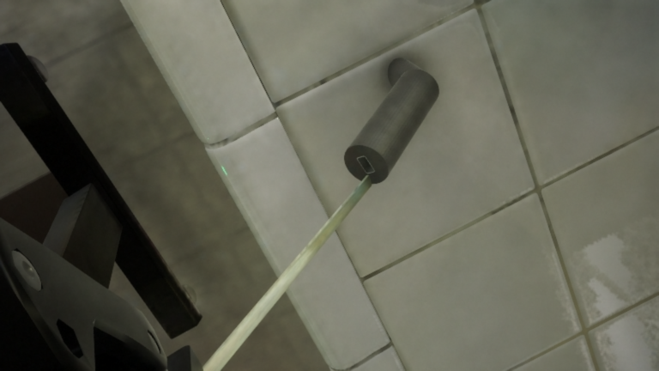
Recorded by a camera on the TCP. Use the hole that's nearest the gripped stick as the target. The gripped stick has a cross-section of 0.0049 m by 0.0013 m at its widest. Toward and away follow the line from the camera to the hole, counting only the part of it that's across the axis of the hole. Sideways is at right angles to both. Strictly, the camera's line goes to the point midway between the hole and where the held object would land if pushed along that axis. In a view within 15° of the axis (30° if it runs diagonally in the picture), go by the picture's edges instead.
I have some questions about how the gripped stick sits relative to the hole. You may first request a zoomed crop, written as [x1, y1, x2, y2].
[320, 130, 420, 230]
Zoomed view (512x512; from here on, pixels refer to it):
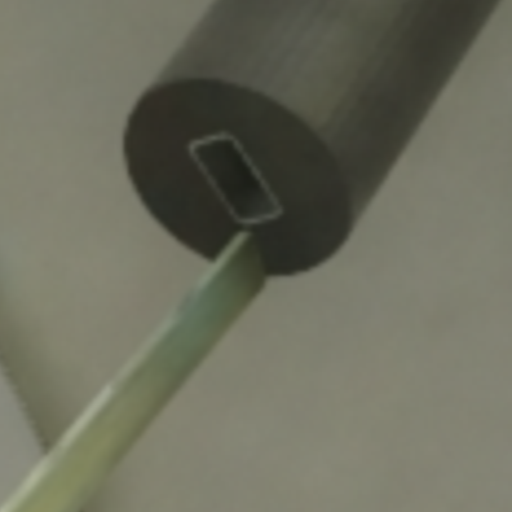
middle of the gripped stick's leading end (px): [253, 257]
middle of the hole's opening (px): [235, 179]
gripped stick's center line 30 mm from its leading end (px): [103, 435]
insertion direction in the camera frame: [0.45, -0.61, 0.65]
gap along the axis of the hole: 1.4 mm
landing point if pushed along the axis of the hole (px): [260, 247]
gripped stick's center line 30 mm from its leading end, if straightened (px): [89, 501]

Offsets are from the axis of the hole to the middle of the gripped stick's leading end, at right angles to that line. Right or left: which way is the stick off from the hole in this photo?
It's off to the right.

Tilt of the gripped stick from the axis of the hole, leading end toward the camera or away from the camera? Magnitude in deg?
away, 13 degrees

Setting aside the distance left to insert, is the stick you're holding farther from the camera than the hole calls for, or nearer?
Farther

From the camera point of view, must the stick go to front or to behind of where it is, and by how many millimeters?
To front, 5.0 mm

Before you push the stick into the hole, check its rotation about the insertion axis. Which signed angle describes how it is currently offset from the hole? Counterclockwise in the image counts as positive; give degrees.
-14°

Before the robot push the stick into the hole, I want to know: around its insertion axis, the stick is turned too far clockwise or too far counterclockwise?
Too far clockwise
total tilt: 13 degrees
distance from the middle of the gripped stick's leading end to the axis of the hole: 6.8 mm
